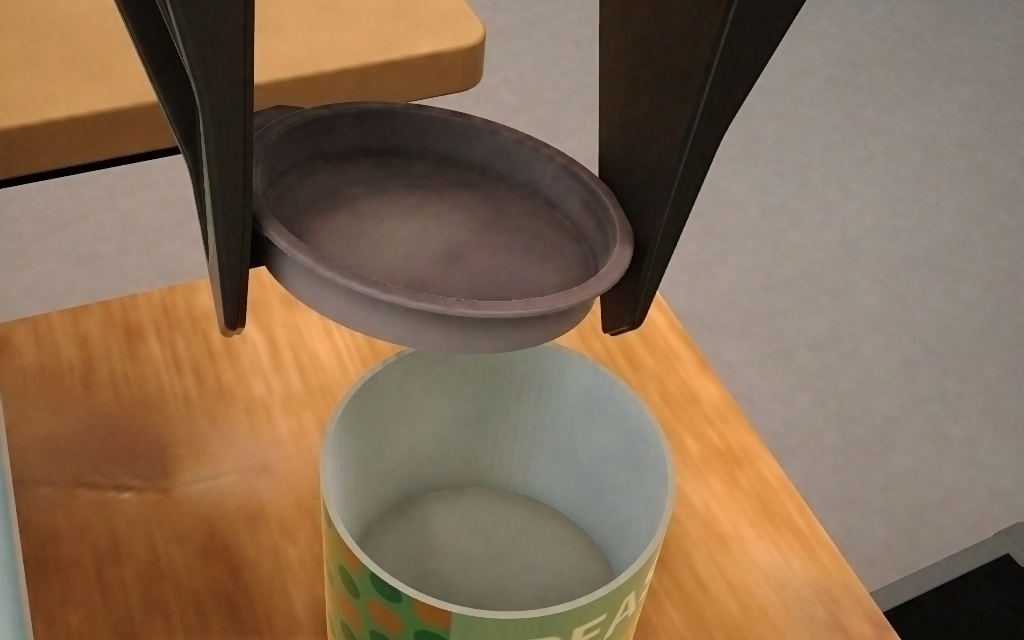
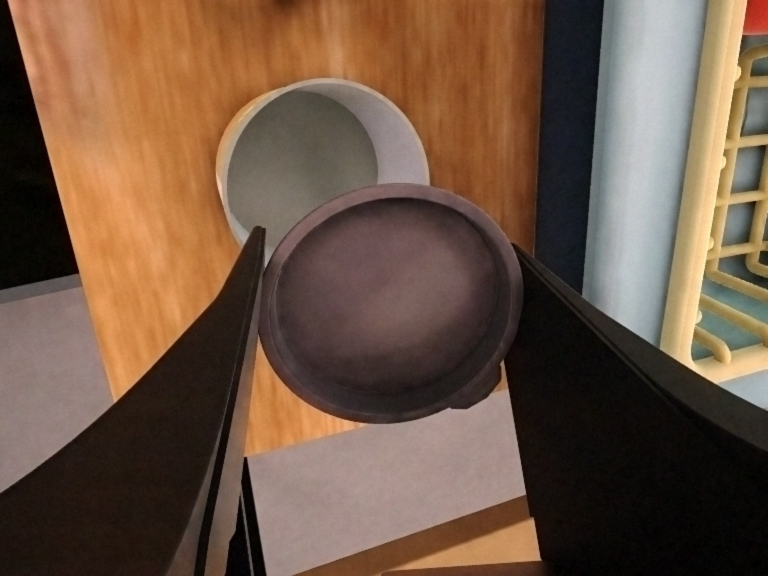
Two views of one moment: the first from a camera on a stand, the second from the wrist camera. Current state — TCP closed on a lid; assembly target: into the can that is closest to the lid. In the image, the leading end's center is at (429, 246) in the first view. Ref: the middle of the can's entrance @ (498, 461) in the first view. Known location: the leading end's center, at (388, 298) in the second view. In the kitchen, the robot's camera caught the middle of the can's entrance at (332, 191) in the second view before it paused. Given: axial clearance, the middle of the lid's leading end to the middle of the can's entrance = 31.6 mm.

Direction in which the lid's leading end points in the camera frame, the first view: [-0.22, 0.80, 0.56]
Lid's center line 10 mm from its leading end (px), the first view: (440, 196)

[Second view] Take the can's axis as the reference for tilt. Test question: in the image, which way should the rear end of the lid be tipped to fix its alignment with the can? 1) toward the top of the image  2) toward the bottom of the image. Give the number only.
1
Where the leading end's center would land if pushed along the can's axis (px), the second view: (354, 267)
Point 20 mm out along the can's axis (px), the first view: (507, 387)
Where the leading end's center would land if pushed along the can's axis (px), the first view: (425, 371)
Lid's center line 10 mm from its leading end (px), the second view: (394, 315)
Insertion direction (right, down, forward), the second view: [-0.33, -0.30, 0.90]

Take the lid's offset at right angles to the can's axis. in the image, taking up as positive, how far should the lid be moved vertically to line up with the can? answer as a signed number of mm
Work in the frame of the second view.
+24.2 mm

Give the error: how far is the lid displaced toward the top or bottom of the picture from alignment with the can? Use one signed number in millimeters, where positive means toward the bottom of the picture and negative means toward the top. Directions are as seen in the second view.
+24.2 mm

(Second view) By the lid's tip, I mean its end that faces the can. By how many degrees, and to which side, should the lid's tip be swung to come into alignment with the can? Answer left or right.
11 degrees, left

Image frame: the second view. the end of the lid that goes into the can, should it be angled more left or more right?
left

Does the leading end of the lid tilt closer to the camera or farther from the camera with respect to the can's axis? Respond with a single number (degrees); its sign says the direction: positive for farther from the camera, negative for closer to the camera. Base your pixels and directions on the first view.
-11

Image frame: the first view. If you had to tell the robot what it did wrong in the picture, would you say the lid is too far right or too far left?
I'd say it's too far left.

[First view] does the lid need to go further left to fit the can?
no
